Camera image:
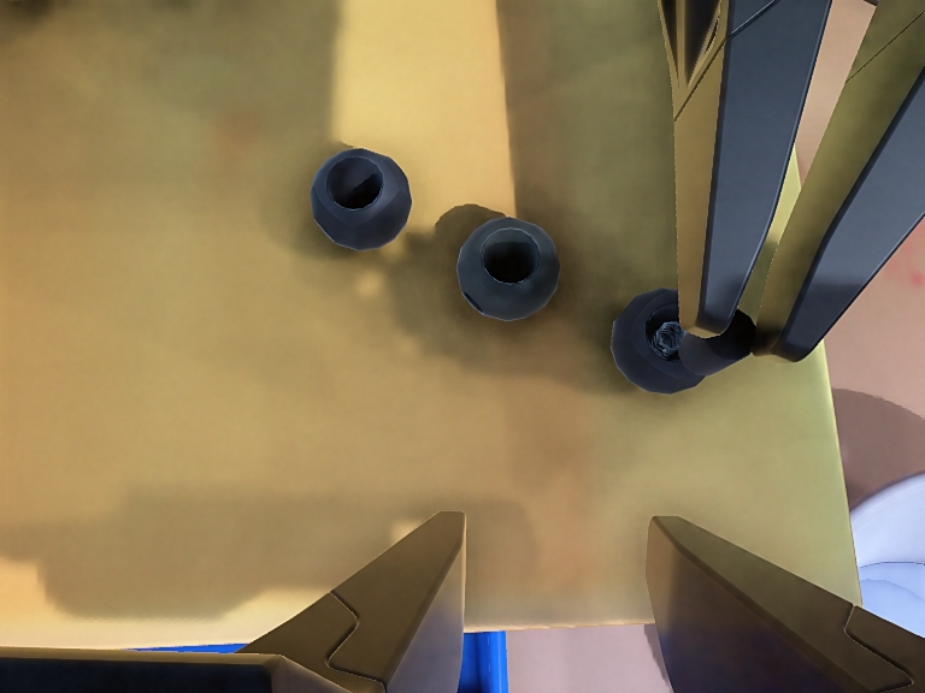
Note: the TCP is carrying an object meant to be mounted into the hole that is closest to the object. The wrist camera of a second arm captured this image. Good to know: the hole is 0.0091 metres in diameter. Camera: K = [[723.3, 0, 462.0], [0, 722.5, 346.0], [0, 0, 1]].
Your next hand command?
Shift the object 3 mm to the left and 4 mm toward the top of the picture. Then slide it straight in.
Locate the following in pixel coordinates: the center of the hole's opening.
(675, 332)
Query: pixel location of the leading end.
(701, 352)
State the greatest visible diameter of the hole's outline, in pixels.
58 px
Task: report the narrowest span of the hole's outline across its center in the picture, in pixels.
54 px
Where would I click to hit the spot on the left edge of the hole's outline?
(647, 332)
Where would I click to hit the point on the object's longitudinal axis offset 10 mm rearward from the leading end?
(724, 337)
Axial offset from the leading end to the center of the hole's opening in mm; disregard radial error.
3 mm
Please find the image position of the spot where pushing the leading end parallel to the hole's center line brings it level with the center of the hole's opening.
(696, 355)
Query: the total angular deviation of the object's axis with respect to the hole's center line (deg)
2°
